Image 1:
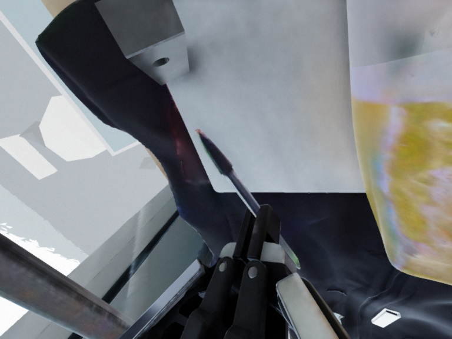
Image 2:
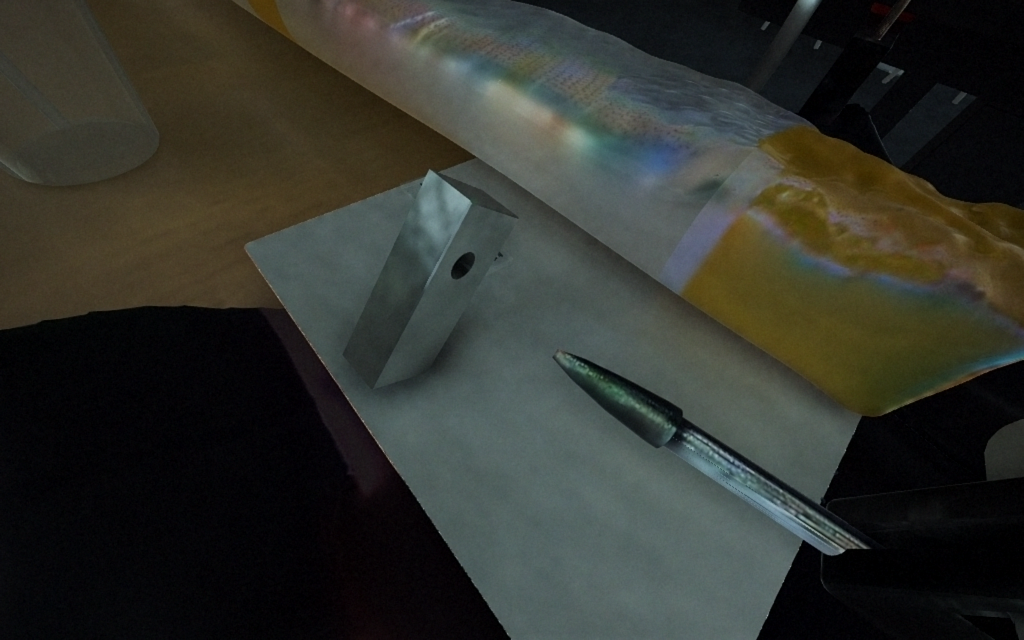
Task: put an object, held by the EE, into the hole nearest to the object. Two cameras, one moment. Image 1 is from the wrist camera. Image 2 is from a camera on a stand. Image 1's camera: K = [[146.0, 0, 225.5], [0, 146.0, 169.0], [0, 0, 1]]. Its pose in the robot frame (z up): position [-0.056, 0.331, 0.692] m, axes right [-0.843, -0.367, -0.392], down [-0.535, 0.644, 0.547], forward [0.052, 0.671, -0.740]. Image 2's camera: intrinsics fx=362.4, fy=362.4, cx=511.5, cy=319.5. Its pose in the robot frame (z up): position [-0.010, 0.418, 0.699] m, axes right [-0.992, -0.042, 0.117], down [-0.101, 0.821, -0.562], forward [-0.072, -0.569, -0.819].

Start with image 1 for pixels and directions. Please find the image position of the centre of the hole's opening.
(161, 62)
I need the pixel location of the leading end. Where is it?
(196, 129)
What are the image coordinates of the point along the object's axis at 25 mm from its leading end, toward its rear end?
(222, 163)
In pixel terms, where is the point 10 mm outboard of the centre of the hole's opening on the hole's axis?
(172, 86)
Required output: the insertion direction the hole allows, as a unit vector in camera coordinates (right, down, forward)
[-0.38, -0.83, -0.41]
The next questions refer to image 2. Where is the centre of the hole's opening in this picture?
(463, 266)
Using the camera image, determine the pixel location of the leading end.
(554, 353)
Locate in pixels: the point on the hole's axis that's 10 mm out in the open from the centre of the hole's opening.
(489, 289)
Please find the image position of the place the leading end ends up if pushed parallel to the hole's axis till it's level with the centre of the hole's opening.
(462, 271)
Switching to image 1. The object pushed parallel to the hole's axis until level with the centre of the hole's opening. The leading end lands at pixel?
(163, 62)
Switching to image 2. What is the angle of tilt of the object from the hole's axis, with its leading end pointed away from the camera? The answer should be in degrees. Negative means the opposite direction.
-9
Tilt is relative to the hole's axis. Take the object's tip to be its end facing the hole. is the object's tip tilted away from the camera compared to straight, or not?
no
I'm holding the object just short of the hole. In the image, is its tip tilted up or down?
Down
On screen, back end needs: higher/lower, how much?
Lower, 9°
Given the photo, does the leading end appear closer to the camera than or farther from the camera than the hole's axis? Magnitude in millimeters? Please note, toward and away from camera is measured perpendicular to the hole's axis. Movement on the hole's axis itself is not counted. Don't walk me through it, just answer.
1.5 mm farther
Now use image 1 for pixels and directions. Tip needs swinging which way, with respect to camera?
Toward the camera.
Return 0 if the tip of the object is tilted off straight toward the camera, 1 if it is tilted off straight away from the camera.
1
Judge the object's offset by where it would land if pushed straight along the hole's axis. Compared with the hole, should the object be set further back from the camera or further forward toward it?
Further forward
